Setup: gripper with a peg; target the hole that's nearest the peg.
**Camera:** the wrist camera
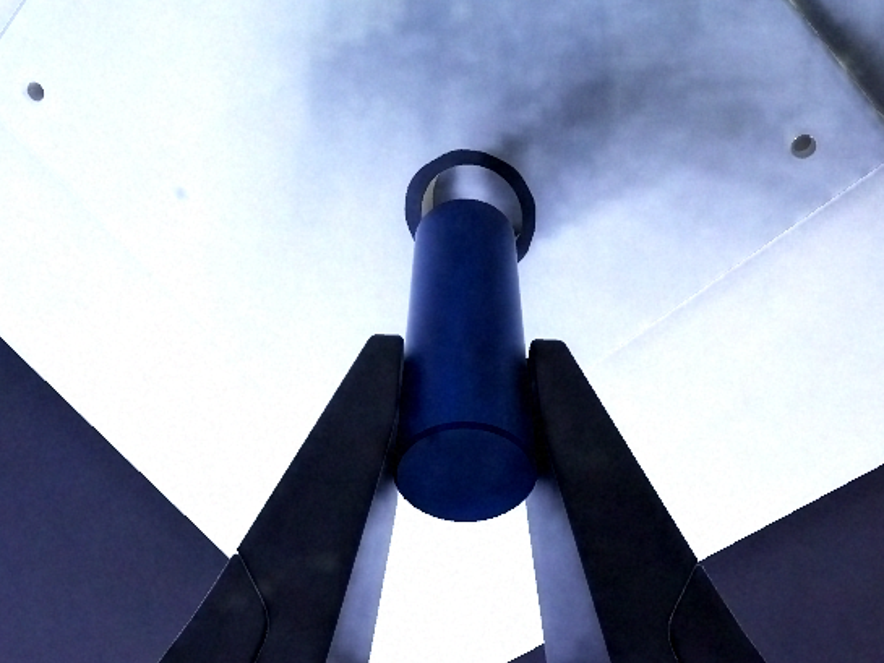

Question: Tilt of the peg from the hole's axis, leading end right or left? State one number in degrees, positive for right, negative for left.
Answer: -12.3

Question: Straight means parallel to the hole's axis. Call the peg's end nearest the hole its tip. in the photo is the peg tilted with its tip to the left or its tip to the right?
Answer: left

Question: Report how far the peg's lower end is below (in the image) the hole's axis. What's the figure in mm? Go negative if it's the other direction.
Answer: 3

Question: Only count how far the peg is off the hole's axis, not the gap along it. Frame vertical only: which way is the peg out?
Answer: Toward the bottom

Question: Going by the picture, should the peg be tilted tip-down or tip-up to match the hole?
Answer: tip-down

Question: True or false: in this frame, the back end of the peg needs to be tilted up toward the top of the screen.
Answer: True

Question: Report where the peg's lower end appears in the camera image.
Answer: (465, 241)

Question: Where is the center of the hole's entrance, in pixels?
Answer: (470, 216)

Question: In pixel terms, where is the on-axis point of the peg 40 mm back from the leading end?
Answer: (462, 417)

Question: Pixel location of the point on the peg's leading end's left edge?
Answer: (414, 243)

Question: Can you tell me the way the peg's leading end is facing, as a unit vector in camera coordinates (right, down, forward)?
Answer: [0.01, -0.57, 0.82]

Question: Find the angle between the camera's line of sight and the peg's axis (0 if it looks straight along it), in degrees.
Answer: 31.6 degrees

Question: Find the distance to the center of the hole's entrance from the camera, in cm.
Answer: 13.5 cm

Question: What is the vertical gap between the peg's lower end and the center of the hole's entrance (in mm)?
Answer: 5 mm

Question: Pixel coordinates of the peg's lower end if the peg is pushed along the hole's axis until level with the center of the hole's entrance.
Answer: (472, 231)
